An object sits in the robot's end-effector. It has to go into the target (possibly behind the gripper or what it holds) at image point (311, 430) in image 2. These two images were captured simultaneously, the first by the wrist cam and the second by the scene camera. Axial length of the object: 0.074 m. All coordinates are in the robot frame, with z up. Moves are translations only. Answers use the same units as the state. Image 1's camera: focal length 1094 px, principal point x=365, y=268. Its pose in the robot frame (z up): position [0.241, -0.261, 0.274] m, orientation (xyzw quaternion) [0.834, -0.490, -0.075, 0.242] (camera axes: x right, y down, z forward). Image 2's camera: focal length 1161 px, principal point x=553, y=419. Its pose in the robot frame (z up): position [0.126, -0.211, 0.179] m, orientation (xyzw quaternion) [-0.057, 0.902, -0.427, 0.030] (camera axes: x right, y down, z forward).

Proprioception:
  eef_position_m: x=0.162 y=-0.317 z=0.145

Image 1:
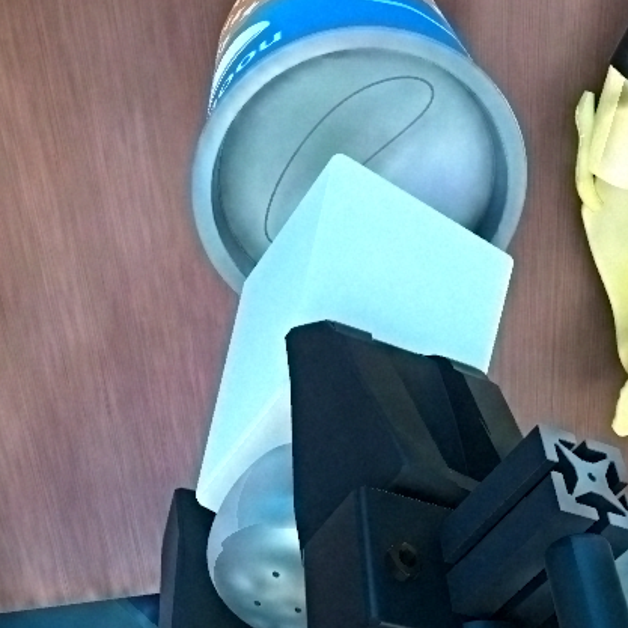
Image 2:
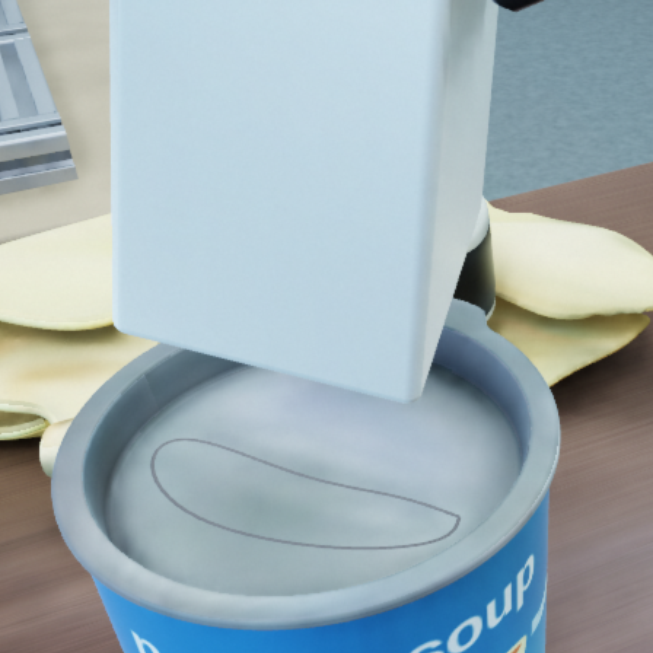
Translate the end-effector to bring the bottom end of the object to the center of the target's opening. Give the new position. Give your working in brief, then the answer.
Now at x=0.162 y=-0.317 z=0.145
Move by x=0.003 y=0.002 z=-0.025
x: 0.162 + 0.003 = 0.165
y: -0.317 + 0.002 = -0.315
z: 0.145 - 0.025 = 0.120
Final answer: x=0.165 y=-0.315 z=0.120
